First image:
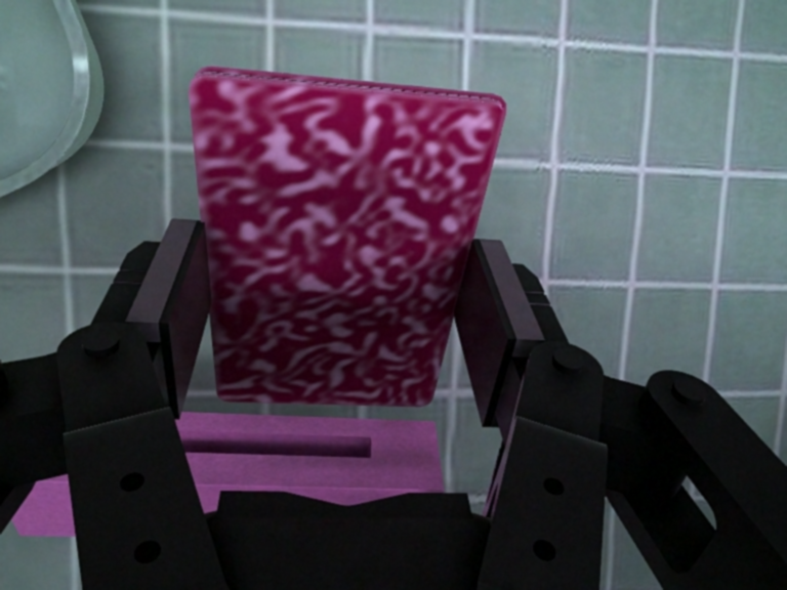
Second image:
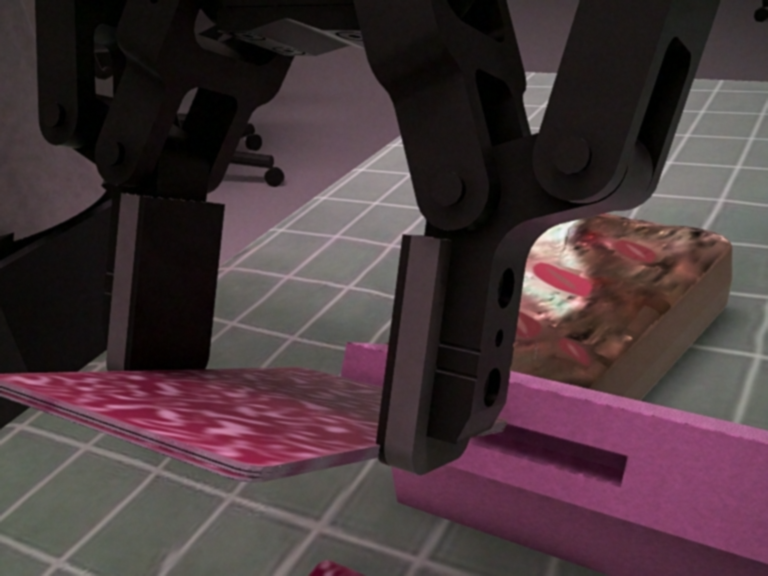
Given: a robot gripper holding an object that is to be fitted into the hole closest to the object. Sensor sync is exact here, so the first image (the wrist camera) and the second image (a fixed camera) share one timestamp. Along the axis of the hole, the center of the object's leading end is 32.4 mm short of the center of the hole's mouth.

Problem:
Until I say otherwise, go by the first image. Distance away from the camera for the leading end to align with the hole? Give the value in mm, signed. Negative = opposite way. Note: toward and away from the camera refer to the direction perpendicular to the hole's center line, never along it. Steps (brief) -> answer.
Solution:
The first image: leading end at (326, 402), hole at (271, 444)
The second image: leading end at (398, 396), hole at (504, 438)
Let g be the gap along the axis, d the offset away from the first image's camera, and s the offset to the right in the first image
s ≈ 15.2 mm
In the first image it looks 10.5 mm out along the axis: 0.57 g + 0.82 d - 0.05 s = 10.5
In the second image it looks -13.9 mm across the axis (down is positive): 0.92 d - 0.4 s = -13.9
Solving: g = 32.0 mm, d = -8.5 mm
Answer: 8.5

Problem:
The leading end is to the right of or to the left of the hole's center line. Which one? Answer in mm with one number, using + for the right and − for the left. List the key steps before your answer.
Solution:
Leading end at (326, 402), hole at (271, 444)
Gap along the axis ≈ 32.4 mm
Pushed straight in, it lands at (319, 469)
Its miss has a component of 49.9 px to the right
Scale that way ≈ 3.29 px/mm
Offset = 49.9 / 3.29 = 15.2 mm
Answer: 15.2

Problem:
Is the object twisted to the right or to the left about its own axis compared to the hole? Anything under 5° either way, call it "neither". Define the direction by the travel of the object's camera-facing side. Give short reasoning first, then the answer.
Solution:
Across its leading end, its midline runs from (220, 399) to (428, 405)
Matched to the hole, that would run from (220, 398) to (428, 405)
So it's rolled about 0°
Answer: neither

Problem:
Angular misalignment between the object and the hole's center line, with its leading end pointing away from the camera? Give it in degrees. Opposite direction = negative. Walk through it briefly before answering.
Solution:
If it were straight, the object would be seen about 38° from end-on
It's seen about 39° from end-on
Its tail end leans 39 - 38 = 1° further from the camera, so its leading end points nearer to the camera
Answer: -1
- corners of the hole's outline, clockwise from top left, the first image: (169, 430), (371, 437), (371, 457), (163, 451)
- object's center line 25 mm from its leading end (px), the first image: (332, 336)
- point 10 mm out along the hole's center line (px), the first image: (271, 424)
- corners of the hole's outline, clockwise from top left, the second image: (403, 395), (627, 455), (621, 487), (398, 423)
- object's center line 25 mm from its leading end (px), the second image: (340, 401)
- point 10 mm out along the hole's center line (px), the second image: (488, 441)
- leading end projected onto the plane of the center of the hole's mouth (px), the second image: (457, 392)

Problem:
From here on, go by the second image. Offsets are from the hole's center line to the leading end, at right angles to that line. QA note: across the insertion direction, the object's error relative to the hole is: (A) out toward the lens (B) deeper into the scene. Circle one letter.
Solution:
B

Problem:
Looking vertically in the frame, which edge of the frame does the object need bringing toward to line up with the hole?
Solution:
The bottom edge
